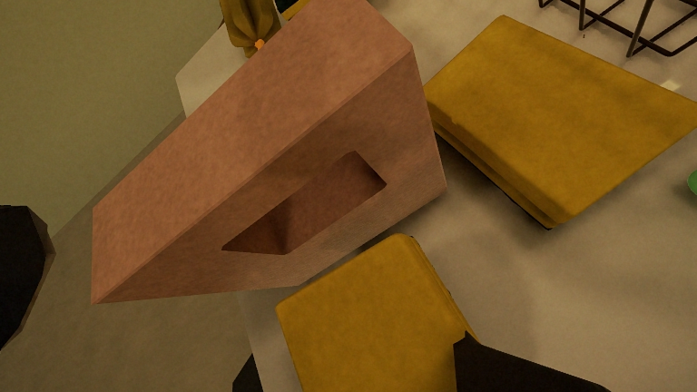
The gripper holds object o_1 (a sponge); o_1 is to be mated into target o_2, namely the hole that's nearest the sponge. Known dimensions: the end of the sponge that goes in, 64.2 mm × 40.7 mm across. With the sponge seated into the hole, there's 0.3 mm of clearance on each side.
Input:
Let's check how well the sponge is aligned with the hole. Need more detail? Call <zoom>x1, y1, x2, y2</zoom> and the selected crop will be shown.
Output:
<zoom>100, 50, 440, 390</zoom>
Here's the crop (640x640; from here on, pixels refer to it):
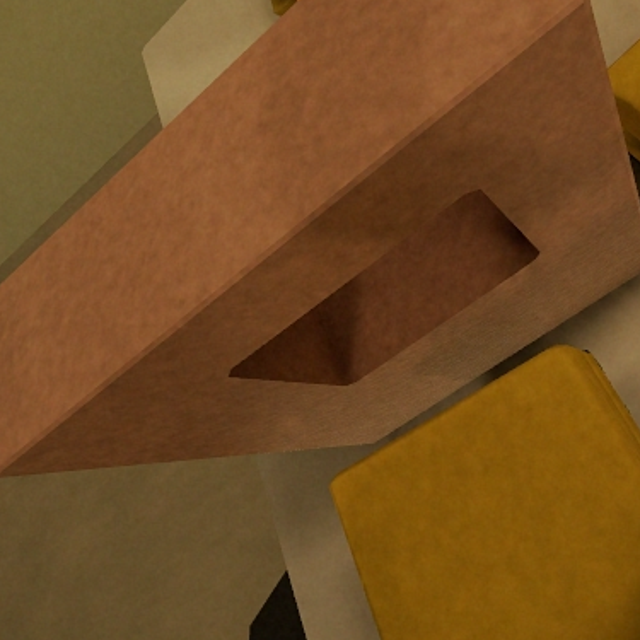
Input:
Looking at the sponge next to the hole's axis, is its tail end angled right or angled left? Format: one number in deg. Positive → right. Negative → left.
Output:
0
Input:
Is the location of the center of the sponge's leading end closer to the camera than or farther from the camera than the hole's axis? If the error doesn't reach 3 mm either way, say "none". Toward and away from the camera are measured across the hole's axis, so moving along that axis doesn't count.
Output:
Farther
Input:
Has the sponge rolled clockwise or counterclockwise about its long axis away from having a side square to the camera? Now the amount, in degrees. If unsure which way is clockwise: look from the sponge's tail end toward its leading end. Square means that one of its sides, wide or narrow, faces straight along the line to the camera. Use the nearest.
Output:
21° counterclockwise
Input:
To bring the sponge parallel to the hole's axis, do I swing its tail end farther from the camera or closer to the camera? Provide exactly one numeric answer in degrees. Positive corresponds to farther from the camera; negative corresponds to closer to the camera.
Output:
-4
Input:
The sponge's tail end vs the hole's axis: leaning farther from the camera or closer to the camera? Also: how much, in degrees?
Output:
4° farther
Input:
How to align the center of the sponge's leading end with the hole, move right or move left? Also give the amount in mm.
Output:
5.3 mm left
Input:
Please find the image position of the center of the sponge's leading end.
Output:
[469, 408]
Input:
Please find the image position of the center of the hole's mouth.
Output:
[398, 309]
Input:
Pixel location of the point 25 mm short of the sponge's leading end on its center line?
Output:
[517, 507]
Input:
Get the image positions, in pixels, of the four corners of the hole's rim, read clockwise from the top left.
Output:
[221, 376], [476, 184], [542, 254], [350, 386]
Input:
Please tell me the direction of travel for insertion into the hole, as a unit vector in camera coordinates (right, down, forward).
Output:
[-0.43, -0.79, 0.44]
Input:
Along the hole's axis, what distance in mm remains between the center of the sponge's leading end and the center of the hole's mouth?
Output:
22.1 mm
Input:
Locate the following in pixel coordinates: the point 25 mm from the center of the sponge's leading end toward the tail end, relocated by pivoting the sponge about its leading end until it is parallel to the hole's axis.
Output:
[516, 508]
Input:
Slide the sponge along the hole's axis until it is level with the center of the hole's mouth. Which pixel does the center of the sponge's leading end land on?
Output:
[433, 334]
